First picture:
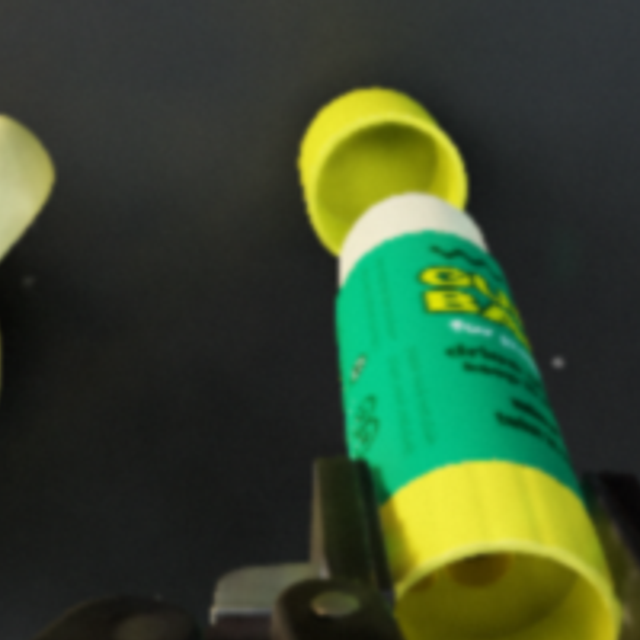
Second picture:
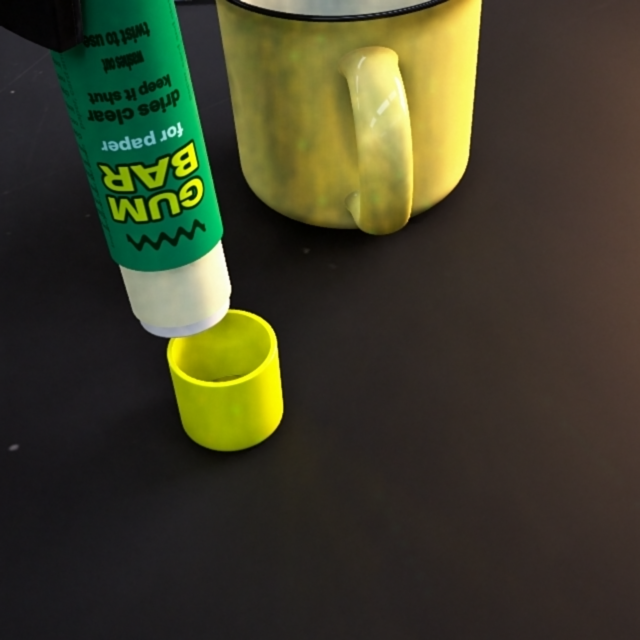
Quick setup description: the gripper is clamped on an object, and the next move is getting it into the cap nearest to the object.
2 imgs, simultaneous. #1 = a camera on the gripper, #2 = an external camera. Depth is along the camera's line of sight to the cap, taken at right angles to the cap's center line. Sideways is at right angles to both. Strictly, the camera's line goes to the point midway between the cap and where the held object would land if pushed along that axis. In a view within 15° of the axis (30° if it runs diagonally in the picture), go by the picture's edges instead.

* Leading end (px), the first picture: (410, 254)
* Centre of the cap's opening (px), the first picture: (386, 194)
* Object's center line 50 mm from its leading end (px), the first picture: (439, 387)
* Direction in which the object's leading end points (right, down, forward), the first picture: [0.01, -0.53, 0.85]
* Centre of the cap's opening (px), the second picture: (221, 346)
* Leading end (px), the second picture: (185, 311)
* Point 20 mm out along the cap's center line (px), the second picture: (213, 292)
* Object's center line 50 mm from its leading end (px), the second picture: (143, 148)
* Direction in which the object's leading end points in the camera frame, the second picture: [0.13, 0.79, 0.60]
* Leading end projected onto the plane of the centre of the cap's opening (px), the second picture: (190, 342)
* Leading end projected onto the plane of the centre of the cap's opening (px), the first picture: (401, 237)

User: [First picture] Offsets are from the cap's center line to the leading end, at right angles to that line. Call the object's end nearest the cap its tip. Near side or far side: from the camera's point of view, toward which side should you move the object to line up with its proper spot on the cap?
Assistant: Near side

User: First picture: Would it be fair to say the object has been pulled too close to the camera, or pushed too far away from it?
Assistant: pushed

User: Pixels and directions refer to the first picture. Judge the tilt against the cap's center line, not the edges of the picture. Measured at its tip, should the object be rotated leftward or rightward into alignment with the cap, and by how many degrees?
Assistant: Leftward, 5°

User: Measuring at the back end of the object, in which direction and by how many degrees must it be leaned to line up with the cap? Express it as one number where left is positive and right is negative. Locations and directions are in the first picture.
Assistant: -5°

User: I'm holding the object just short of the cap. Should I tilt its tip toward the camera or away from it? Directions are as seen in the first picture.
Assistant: Away from the camera.

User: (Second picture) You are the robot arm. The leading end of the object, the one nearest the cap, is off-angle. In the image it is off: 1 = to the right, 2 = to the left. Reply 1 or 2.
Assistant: 1

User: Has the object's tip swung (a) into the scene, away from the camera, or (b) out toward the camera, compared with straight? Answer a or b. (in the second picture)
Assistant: b

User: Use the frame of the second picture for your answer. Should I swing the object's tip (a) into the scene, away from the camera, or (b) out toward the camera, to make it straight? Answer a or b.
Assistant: a
